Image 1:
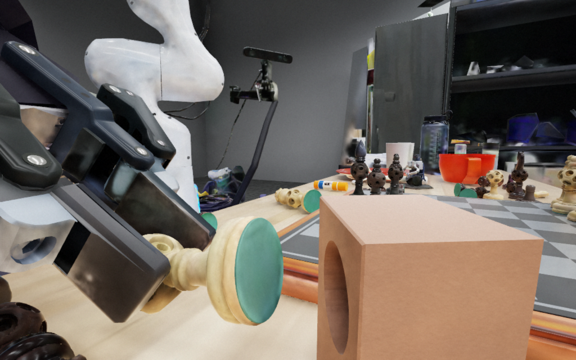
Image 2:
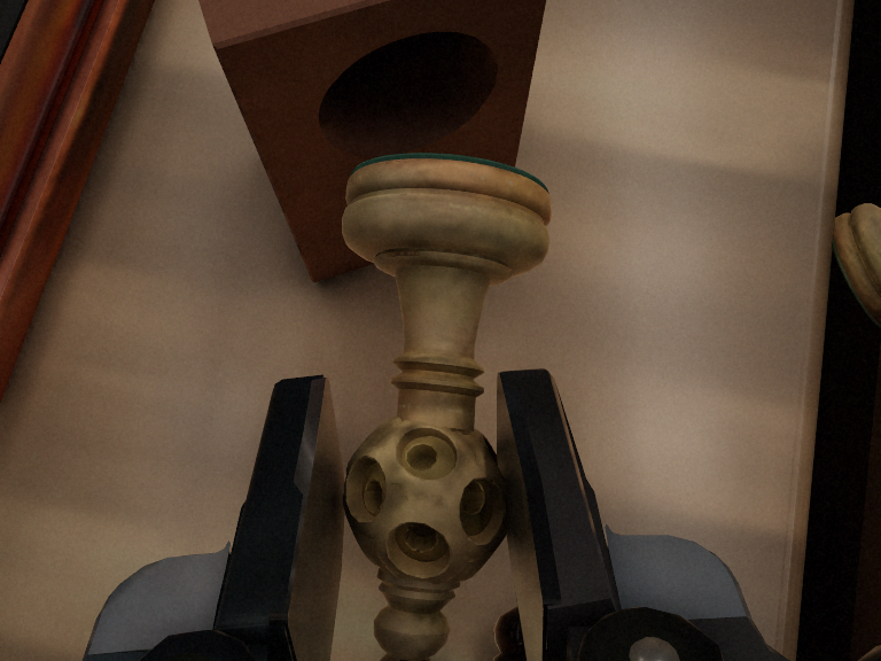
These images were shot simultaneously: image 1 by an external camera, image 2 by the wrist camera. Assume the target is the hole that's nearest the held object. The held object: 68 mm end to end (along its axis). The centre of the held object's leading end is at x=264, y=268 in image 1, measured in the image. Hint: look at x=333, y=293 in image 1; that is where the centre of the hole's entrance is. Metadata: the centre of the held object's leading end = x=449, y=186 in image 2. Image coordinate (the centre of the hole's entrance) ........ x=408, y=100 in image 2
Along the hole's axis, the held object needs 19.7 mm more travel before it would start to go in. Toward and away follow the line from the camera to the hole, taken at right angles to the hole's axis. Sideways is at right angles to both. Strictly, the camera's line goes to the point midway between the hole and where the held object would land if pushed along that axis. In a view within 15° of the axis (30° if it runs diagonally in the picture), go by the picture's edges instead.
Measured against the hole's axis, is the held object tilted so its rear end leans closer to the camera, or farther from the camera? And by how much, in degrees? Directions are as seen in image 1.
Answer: farther, 25.7°

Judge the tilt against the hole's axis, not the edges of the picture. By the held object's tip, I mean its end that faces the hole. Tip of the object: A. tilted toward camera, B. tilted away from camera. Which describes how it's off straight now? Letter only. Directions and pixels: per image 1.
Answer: A

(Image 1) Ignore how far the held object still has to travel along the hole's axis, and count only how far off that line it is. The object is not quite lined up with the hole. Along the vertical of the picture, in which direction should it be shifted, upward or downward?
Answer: Downward

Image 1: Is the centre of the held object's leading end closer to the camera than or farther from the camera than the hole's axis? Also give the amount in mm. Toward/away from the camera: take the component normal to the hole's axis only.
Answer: closer, 4 mm

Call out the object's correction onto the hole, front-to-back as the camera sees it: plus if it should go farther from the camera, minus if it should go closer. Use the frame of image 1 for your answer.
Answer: +4 mm

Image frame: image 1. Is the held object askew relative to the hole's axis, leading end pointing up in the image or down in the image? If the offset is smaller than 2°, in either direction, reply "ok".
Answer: down

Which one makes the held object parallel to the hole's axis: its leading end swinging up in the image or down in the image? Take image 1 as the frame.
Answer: up
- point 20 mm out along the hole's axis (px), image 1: x=263, y=296
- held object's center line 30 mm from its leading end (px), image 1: x=180, y=268
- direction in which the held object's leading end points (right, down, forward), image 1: [0.93, -0.12, -0.36]
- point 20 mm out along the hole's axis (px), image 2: x=452, y=214
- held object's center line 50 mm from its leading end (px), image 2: x=417, y=564
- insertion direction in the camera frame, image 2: [-0.33, -0.90, 0.28]
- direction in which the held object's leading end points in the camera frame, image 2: [0.08, -0.99, 0.12]
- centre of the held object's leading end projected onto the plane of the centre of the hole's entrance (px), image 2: x=404, y=68
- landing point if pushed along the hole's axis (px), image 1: x=334, y=265
